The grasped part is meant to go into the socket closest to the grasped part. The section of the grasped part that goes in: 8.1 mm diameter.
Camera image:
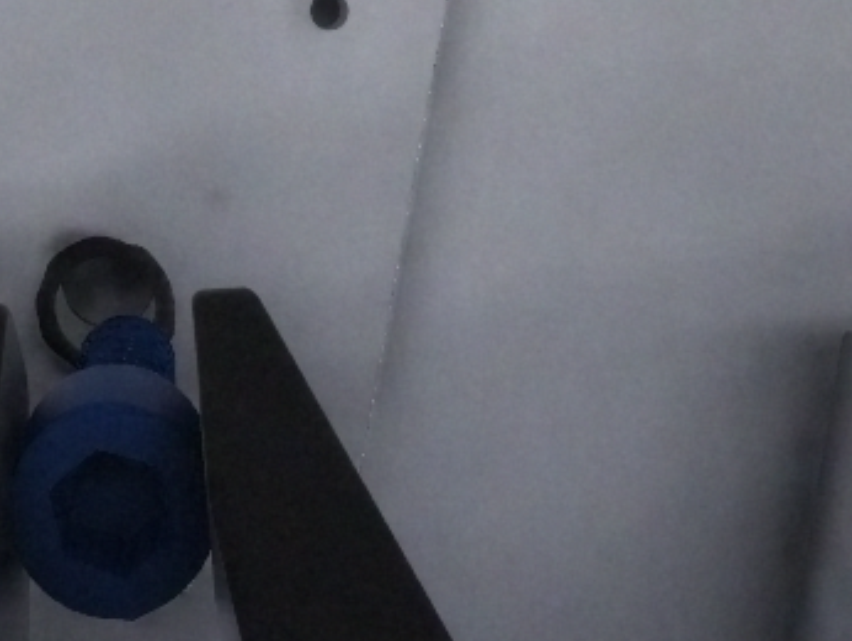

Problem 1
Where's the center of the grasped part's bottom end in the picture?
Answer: (126, 362)
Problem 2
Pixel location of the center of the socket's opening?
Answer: (104, 308)
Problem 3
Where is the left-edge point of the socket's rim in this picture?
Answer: (54, 303)
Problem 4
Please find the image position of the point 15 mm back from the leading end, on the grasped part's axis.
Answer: (119, 429)
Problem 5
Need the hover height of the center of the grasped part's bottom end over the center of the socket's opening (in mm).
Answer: 2.5
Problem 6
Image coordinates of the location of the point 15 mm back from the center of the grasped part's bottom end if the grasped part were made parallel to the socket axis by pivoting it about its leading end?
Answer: (123, 432)
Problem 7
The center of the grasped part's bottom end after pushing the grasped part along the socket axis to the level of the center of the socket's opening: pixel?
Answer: (127, 352)
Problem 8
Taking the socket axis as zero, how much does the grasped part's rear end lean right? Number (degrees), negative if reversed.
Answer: -1.1
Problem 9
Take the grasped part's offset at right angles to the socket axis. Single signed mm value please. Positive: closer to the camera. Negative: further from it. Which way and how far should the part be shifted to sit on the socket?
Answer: 3.6
